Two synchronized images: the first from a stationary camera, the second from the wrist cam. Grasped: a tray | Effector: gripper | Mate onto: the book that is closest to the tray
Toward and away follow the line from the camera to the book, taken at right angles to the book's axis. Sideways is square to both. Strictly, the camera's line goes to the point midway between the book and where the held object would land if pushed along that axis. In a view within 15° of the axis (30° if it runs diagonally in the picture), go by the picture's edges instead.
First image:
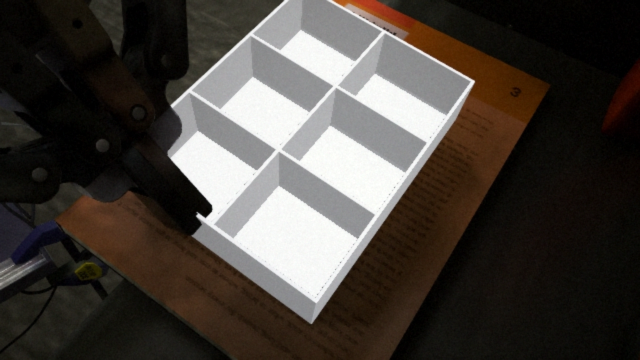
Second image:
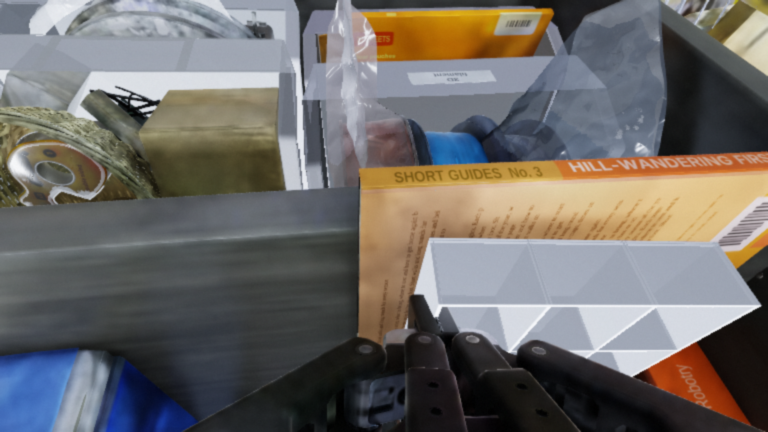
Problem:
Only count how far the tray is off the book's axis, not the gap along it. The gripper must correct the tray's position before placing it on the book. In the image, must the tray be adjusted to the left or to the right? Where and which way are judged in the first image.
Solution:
To the right
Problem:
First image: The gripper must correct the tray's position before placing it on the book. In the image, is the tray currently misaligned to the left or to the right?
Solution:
To the left
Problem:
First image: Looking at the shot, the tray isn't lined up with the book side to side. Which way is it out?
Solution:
Left
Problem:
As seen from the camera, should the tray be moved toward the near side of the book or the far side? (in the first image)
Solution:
far
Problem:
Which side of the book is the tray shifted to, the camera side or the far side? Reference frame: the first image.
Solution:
The camera side, 17.9 mm.
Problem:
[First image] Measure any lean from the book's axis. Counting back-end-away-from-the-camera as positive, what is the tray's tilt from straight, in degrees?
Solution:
-6.4 degrees
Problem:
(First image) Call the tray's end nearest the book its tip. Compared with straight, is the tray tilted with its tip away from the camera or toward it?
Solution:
It's tilted with its tip away from the camera.
